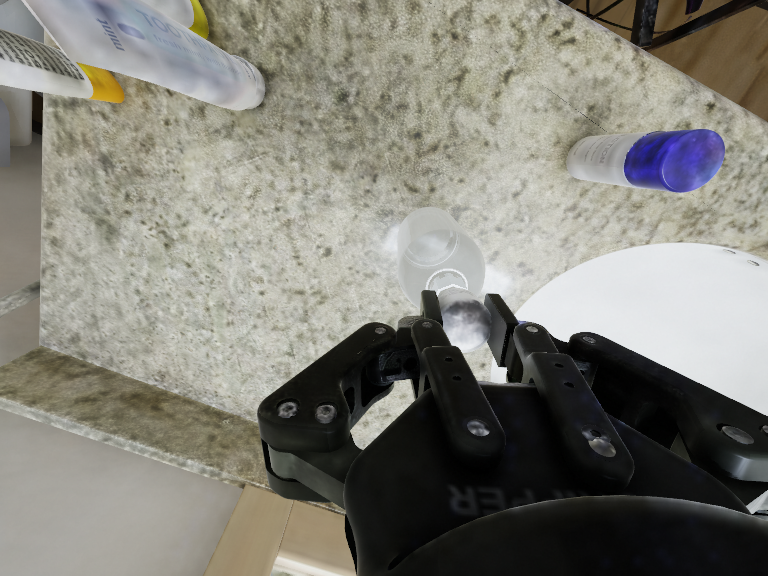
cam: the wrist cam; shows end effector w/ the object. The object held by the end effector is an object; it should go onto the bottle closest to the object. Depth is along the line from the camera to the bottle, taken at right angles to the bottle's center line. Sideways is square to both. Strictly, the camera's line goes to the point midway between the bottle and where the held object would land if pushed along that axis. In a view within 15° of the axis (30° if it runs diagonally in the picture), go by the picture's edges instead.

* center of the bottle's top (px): (451, 302)
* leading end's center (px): (456, 313)
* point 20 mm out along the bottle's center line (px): (457, 318)
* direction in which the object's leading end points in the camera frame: [0.06, -0.24, 0.97]
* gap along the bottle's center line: 14 mm
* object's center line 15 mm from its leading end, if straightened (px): (461, 326)
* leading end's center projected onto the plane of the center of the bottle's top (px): (452, 302)
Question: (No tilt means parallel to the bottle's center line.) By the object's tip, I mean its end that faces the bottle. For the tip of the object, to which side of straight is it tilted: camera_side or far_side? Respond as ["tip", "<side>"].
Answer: ["tip", "far_side"]
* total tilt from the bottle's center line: 8 degrees
